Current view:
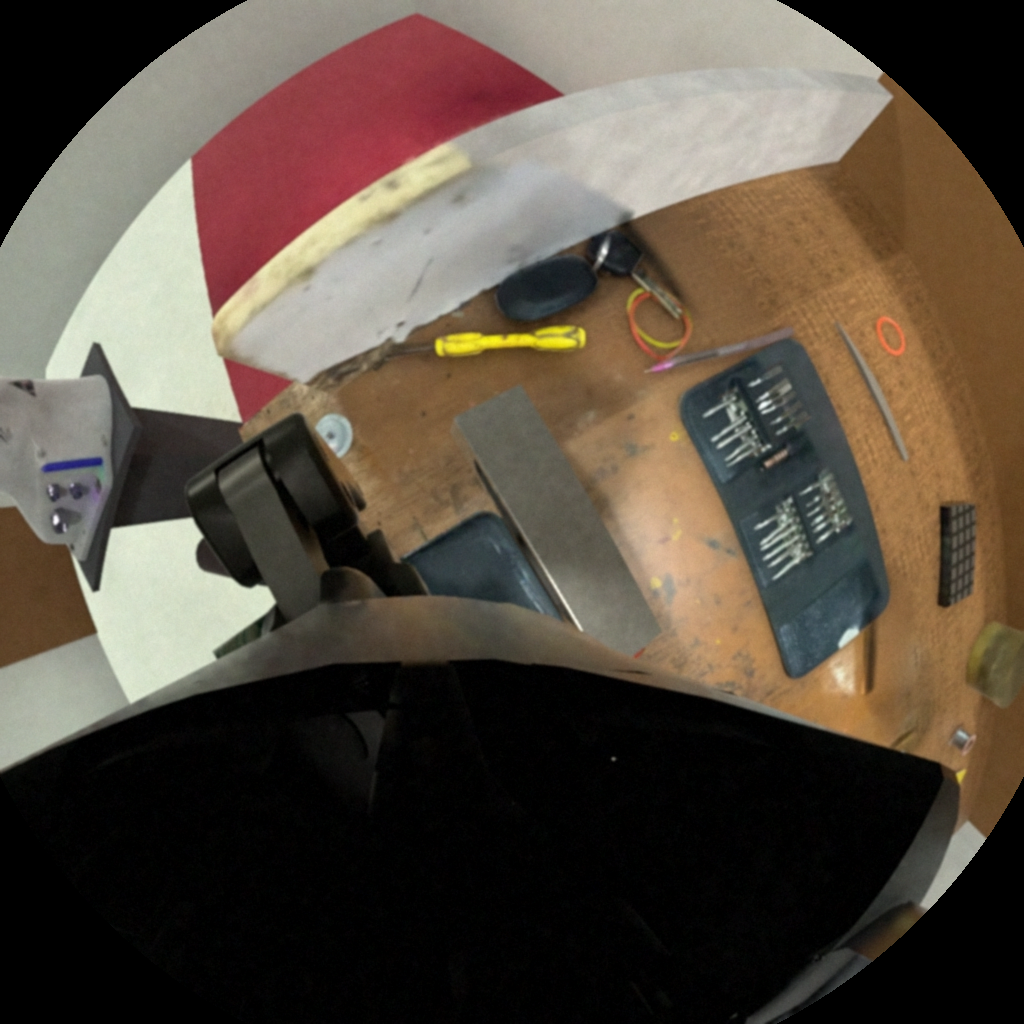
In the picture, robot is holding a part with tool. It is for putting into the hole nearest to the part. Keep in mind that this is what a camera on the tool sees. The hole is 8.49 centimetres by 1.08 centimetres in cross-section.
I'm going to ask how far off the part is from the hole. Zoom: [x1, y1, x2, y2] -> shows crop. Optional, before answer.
[340, 340, 770, 770]
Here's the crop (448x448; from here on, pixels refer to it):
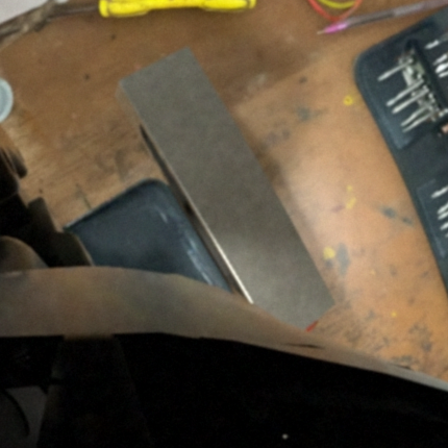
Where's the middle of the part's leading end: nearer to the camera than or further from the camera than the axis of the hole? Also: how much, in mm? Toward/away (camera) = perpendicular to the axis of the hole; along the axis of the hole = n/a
1.3 mm nearer
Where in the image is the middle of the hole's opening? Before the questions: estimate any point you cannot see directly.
(191, 213)
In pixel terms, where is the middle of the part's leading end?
(207, 252)
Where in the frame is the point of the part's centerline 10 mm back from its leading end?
(187, 265)
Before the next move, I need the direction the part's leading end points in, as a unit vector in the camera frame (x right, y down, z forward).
[0.83, -0.51, 0.25]
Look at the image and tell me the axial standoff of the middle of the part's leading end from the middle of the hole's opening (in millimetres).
3.6
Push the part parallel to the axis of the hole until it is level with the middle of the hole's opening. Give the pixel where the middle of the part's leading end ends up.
(214, 247)
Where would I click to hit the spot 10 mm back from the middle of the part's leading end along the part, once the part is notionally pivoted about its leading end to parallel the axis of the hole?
(187, 265)
